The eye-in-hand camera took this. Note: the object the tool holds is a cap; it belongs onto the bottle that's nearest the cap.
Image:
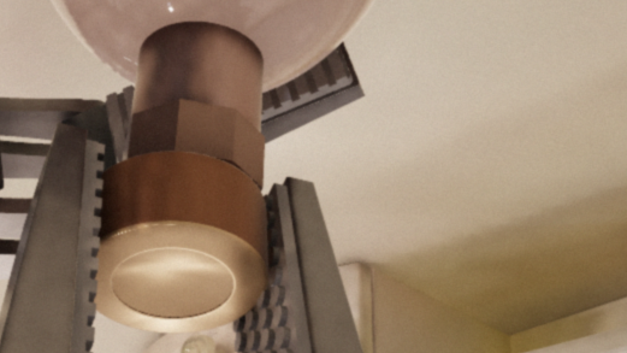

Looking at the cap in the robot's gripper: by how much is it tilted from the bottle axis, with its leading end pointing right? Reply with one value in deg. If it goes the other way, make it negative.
-3
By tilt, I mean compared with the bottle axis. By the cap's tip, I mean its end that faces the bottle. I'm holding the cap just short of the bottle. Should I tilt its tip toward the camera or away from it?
Toward the camera.
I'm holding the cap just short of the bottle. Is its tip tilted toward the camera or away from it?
Away from the camera.
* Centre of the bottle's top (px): (188, 191)
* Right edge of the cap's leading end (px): (265, 213)
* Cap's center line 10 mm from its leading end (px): (173, 260)
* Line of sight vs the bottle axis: 59°
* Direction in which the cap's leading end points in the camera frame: [-0.01, -0.72, 0.69]
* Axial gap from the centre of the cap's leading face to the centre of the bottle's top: 3.4 mm
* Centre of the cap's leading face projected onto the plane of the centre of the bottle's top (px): (177, 190)
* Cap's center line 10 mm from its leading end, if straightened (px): (169, 264)
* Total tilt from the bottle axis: 9°
